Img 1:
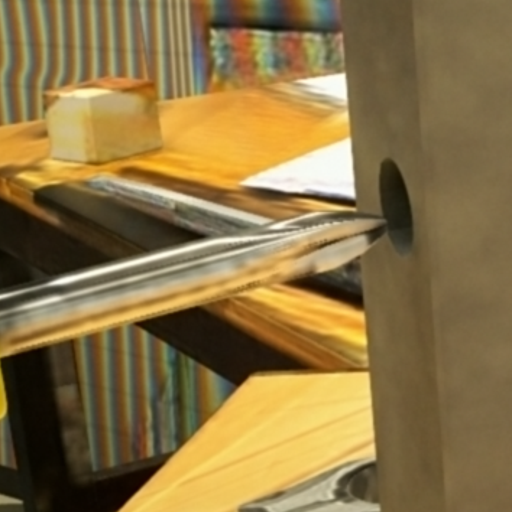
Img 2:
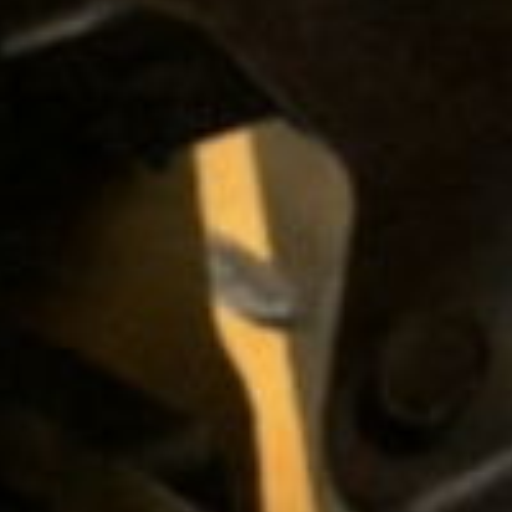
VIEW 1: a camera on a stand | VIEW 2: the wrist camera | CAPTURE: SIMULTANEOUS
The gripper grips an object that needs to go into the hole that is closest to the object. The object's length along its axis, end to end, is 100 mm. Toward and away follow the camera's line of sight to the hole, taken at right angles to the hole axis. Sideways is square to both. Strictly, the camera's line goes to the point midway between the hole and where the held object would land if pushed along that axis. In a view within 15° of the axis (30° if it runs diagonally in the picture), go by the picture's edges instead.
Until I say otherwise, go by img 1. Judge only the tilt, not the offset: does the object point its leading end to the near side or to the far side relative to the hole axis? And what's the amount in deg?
1° to the near side
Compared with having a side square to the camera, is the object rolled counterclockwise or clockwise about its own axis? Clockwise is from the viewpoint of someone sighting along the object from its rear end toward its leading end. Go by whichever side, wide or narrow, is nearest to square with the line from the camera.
Clockwise
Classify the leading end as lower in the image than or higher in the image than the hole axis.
Lower
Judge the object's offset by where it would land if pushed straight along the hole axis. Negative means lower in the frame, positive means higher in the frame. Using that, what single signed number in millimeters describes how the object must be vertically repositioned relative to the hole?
+1.3 mm
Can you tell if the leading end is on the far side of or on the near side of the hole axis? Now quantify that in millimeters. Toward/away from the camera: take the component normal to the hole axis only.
4.4 mm to the near side
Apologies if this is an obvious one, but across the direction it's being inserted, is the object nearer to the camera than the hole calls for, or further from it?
nearer
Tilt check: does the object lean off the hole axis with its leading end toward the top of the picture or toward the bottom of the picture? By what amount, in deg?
4° up
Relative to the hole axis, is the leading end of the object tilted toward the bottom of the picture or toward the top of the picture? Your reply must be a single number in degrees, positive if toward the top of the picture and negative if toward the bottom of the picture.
4
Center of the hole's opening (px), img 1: [395, 208]
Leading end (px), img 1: [385, 223]
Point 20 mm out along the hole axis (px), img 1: [191, 246]
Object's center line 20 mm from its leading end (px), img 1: [177, 278]
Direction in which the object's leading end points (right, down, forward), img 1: [0.89, -0.24, 0.39]
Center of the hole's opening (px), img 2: [357, 308]
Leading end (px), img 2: [306, 323]
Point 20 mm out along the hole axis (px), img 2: [232, 235]
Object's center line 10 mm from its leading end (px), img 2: [243, 282]
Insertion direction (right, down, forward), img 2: [0.60, 0.37, 0.71]
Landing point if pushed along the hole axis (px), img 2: [321, 331]
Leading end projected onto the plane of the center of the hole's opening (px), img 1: [411, 219]
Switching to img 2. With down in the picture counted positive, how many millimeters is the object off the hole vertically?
3.8 mm
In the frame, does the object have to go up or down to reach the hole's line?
It has to go up in the frame.
